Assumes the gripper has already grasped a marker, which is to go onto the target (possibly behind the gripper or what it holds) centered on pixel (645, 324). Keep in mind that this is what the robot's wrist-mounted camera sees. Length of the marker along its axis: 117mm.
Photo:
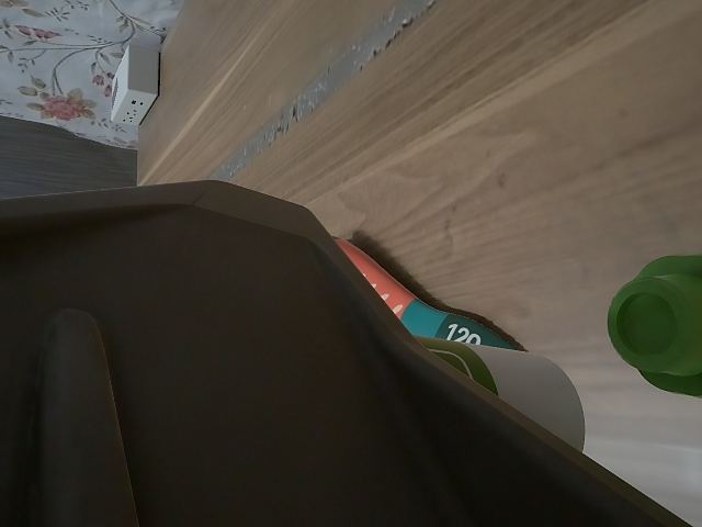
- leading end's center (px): (526, 423)
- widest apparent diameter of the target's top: 98 px
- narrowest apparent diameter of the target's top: 89 px
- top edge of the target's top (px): (637, 276)
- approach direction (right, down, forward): [0.86, 0.05, 0.50]
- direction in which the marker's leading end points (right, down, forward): [0.82, 0.18, 0.54]
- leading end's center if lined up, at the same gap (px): (615, 324)
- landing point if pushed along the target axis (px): (554, 420)

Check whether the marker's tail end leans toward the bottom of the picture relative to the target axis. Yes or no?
no

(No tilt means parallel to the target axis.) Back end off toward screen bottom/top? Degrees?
Toward screen top, 6.6°

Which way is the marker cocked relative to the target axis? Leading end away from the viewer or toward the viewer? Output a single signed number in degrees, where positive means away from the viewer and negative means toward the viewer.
4.3

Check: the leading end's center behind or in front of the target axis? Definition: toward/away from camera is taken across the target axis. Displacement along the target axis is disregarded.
behind

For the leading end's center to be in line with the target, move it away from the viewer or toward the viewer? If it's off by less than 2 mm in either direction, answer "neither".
toward
